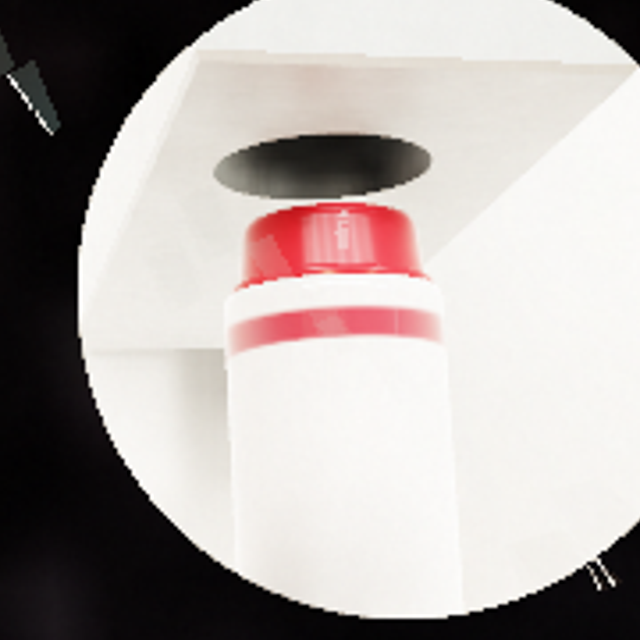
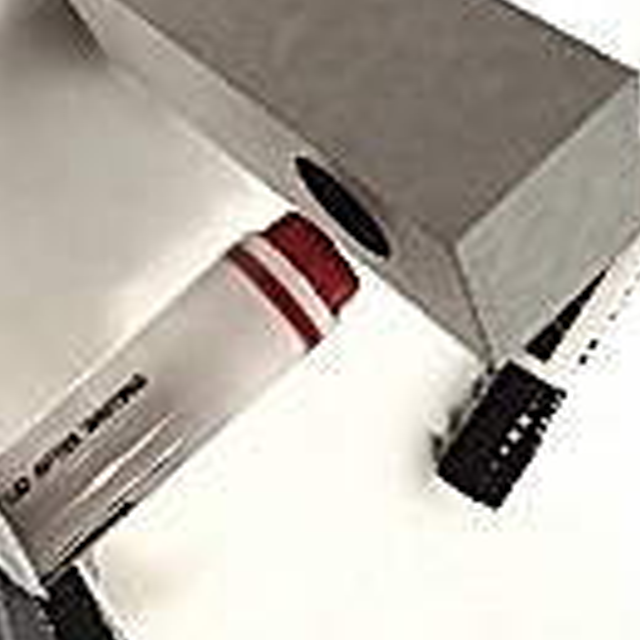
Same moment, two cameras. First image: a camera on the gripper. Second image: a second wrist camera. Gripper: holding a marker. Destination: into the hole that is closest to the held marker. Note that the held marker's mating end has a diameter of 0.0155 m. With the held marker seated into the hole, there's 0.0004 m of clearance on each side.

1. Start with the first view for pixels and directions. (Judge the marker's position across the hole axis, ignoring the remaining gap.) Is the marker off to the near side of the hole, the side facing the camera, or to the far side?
near
